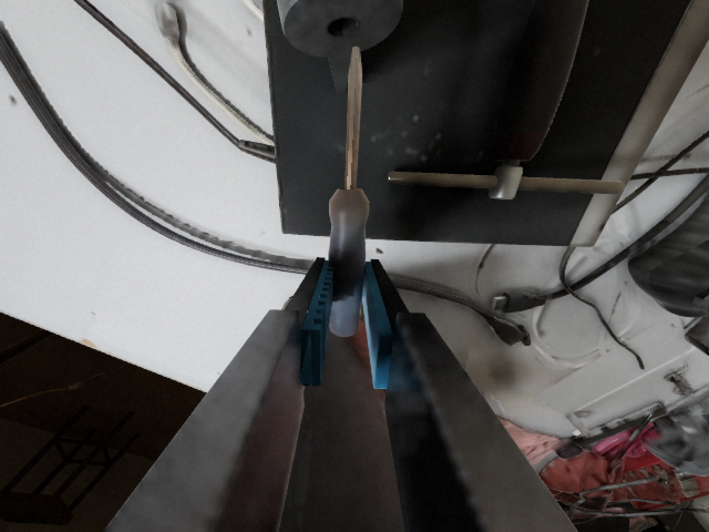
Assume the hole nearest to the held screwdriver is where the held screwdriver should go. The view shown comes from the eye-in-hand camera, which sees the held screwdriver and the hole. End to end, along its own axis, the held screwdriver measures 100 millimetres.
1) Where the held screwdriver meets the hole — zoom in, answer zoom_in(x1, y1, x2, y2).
zoom_in(270, 0, 440, 170)
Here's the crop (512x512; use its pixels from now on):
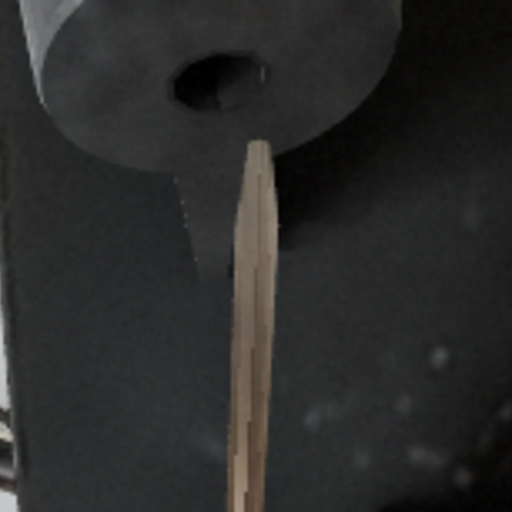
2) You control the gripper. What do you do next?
Tilt the held screwdriver's tail end 10° right, pivoting on its leading end. Shift the held screwdriver 3.1 mm left and 1.7 mm toward the camera. Then slide it straight in.
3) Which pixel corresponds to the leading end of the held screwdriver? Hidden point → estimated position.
(260, 137)
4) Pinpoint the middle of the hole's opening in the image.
(218, 84)
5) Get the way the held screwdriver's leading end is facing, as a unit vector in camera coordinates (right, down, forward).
[0.05, -0.89, -0.45]
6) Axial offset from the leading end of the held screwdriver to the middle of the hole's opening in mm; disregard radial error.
3.2 mm
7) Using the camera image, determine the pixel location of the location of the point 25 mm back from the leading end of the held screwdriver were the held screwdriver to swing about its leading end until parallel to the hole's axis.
(289, 457)
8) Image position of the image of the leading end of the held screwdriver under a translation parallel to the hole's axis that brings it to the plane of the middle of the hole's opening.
(255, 88)
